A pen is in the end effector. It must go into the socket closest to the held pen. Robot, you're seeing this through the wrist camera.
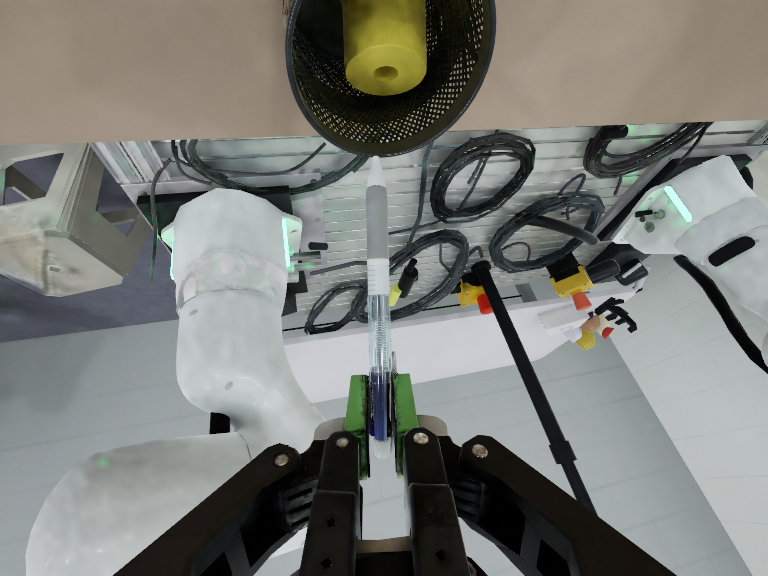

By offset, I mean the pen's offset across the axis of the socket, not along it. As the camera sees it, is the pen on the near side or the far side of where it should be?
the near side

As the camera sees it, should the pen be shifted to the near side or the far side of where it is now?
the far side

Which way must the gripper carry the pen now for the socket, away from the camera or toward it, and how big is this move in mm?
Away from the camera, 2.7 mm.

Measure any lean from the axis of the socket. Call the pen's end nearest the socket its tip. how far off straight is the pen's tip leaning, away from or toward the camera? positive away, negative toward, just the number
+5°

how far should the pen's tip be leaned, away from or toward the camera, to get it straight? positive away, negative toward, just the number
-5°

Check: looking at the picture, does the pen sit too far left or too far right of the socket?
Too far left

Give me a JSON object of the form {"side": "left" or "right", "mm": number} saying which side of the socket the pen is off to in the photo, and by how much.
{"side": "left", "mm": 6.3}
